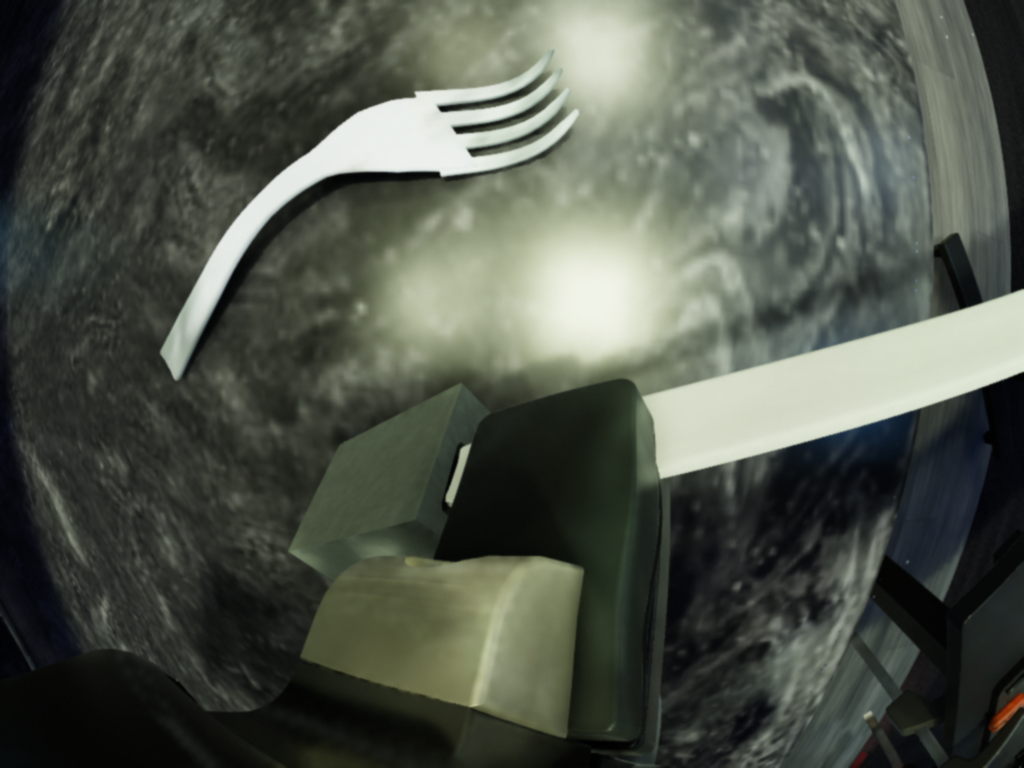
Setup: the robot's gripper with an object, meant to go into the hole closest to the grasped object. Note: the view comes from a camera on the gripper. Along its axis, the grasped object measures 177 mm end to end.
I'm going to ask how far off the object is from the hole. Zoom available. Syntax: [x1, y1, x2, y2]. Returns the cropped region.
[190, 120, 730, 660]
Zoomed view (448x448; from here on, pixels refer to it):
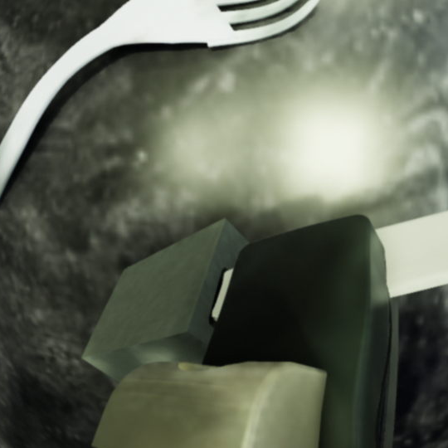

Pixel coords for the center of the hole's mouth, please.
(223, 299)

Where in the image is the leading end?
(223, 297)

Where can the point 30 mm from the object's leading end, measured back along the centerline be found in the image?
(397, 261)

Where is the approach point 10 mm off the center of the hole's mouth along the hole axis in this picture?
(264, 285)

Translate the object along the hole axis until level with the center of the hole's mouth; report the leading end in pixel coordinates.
(202, 304)

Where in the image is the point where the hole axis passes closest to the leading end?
(244, 291)

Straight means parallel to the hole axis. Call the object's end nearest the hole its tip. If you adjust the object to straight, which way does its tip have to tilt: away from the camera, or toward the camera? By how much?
Away from the camera, 3 degrees

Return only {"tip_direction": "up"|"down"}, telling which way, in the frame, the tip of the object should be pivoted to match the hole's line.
{"tip_direction": "down"}

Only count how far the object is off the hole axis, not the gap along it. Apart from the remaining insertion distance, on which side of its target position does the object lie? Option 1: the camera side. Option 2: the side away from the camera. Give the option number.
1

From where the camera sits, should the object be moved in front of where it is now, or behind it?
behind
